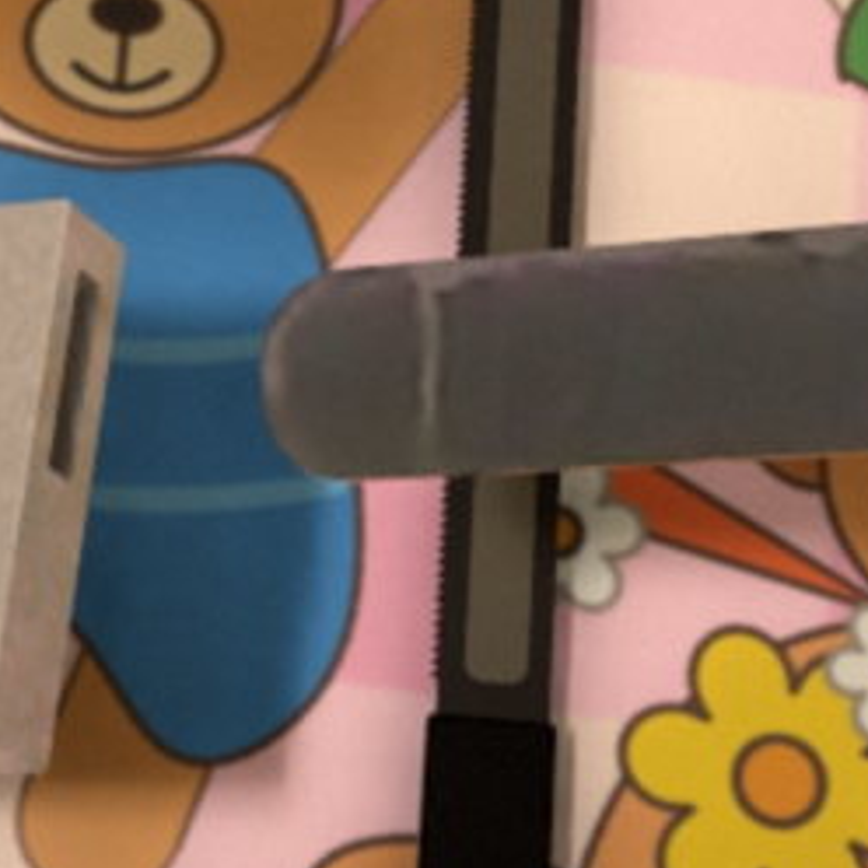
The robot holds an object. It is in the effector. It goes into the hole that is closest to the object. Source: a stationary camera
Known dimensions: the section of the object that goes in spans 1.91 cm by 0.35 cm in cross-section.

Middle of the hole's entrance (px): (75, 374)
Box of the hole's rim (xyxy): [48, 267, 101, 483]

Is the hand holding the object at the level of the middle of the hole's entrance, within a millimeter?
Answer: No

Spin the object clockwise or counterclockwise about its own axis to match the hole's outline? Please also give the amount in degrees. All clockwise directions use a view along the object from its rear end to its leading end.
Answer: Clockwise, 15°

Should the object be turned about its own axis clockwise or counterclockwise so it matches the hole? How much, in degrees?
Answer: Clockwise, 15°

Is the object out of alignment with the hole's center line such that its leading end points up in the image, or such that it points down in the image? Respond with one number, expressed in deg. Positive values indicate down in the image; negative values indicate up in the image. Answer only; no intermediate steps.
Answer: 0
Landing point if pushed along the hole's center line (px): (87, 391)
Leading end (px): (267, 378)
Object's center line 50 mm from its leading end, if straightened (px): (789, 343)
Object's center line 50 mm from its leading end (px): (786, 341)
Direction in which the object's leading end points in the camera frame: [-0.89, 0.10, 0.45]

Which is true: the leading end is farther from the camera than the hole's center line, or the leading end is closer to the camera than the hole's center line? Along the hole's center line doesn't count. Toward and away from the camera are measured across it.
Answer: Farther
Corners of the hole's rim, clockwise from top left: (79, 267), (101, 284), (71, 483), (48, 467)
